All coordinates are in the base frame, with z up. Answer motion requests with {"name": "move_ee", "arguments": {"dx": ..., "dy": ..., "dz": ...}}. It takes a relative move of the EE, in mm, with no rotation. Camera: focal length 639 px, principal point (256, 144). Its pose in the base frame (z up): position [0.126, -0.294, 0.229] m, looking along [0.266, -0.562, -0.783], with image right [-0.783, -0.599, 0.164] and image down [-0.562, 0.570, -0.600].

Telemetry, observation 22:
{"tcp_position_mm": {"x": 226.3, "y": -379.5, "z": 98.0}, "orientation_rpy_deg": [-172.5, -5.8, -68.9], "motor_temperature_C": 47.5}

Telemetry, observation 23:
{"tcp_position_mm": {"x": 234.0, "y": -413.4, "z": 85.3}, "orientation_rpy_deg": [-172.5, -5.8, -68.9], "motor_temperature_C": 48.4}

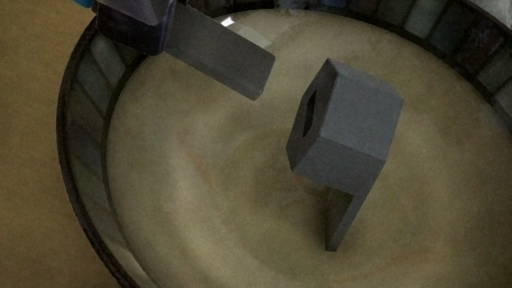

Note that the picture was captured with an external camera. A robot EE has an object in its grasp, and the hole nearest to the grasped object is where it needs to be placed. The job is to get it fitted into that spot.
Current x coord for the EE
234.0 mm
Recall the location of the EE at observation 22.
{"x": 226.3, "y": -379.5, "z": 98.0}
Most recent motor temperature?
48.4 C
